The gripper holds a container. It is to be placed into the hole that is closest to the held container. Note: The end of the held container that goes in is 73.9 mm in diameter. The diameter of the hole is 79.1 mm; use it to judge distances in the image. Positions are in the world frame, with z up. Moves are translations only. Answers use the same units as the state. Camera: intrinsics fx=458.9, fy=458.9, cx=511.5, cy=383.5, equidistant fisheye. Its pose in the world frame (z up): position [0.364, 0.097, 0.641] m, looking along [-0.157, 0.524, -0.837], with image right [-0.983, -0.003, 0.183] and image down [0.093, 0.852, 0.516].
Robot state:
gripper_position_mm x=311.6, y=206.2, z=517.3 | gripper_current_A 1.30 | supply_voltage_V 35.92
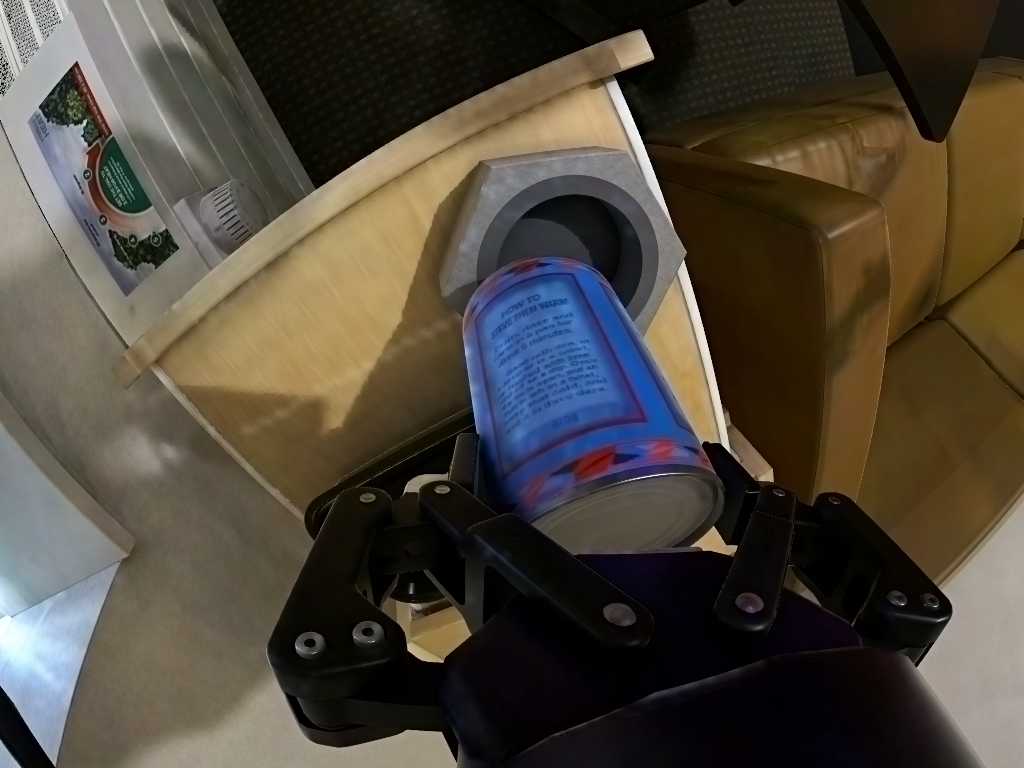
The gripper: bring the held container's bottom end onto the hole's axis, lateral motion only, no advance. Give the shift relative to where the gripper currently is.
x=-22.3, y=-17.3, z=0.0
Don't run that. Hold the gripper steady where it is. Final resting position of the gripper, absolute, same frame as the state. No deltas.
x=311.6, y=206.2, z=517.3
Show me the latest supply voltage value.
35.92 V
